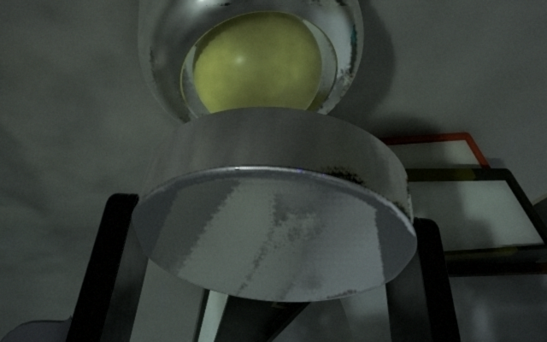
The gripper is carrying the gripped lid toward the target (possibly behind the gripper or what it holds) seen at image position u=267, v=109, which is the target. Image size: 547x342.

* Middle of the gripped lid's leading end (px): (276, 199)
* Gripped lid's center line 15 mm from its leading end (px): (271, 254)
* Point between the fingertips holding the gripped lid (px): (274, 201)
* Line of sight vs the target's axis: 45°
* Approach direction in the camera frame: [-0.17, -0.78, 0.60]
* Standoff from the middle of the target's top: 34 mm
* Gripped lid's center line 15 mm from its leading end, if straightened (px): (287, 253)
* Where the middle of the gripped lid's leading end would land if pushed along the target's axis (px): (255, 105)
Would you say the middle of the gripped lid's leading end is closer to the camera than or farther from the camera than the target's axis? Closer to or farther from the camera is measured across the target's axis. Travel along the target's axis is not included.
Closer
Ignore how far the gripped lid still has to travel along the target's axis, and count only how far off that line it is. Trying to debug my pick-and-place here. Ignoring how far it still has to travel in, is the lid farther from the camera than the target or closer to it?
Closer
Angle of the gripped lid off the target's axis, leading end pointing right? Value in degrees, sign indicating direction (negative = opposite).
14
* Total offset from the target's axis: 4 mm
